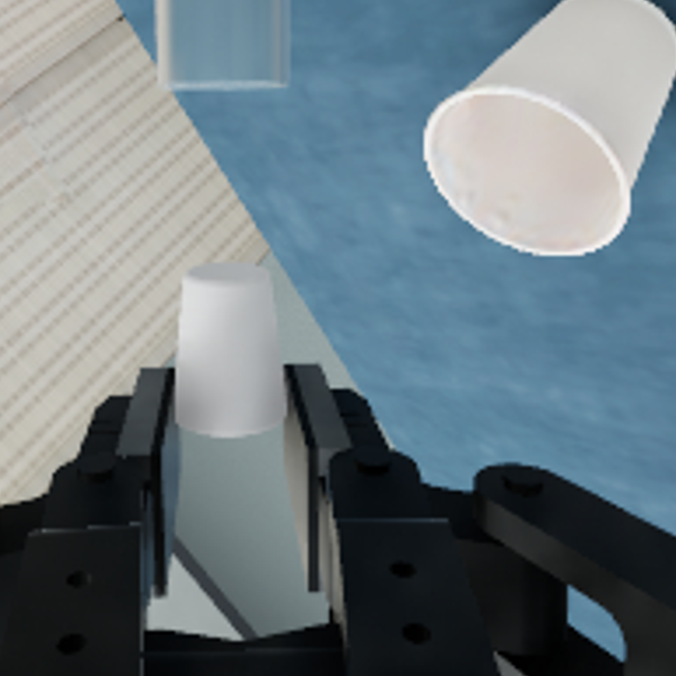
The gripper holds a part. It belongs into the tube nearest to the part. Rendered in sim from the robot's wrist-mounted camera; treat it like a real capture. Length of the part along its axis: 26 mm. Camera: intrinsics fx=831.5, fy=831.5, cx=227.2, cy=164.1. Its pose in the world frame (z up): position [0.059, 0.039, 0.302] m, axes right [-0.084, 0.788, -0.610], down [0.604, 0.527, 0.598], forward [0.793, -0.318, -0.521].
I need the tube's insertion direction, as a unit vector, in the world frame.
[-0.69, -0.49, -0.53]
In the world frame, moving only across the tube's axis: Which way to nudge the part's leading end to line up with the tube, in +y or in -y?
+y
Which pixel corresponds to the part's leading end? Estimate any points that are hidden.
(227, 270)
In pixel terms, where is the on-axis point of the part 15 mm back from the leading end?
(228, 353)
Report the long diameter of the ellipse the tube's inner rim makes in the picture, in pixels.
116
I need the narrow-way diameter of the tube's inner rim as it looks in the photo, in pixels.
3
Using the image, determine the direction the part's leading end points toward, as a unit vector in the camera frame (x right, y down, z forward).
[-0.02, -0.99, -0.10]
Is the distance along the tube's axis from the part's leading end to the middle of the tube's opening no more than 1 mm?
no
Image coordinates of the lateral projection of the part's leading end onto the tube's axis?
(225, 285)
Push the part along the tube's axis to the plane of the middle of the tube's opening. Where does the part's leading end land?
(225, 86)
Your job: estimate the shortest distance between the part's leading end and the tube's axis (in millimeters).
9.9
